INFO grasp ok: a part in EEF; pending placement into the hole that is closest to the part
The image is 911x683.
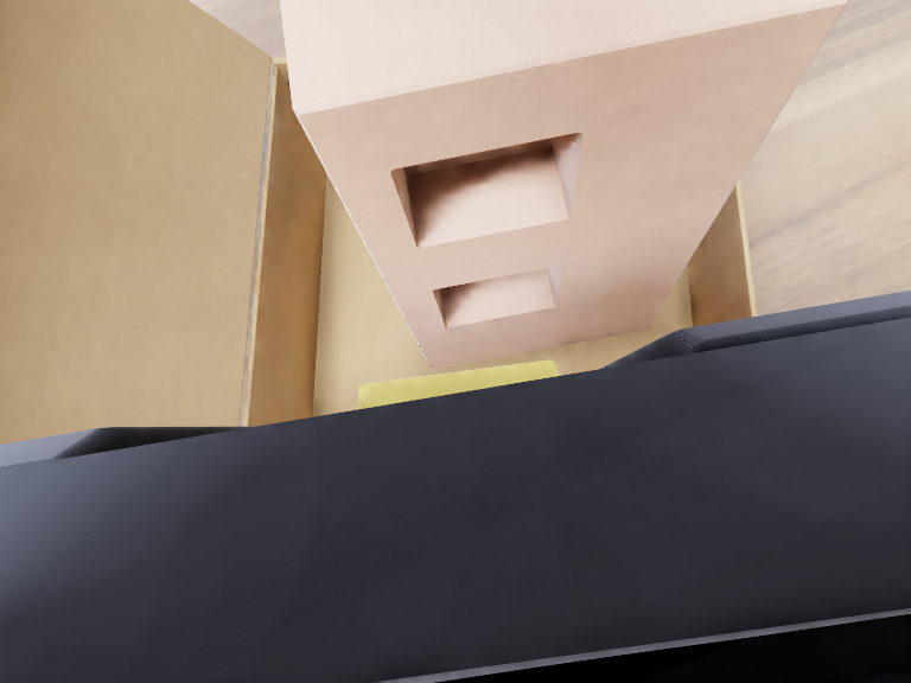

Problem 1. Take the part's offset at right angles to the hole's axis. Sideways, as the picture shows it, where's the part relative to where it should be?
Too far left
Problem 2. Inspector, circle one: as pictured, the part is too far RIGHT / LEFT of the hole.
Left
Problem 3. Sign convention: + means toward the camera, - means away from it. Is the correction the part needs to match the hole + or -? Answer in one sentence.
The correction is -.
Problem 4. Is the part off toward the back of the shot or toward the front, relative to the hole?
Toward the front
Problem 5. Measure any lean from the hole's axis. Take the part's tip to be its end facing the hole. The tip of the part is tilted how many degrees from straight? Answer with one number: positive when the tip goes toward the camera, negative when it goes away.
-5°
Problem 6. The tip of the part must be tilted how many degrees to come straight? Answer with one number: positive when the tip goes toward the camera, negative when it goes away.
+5°
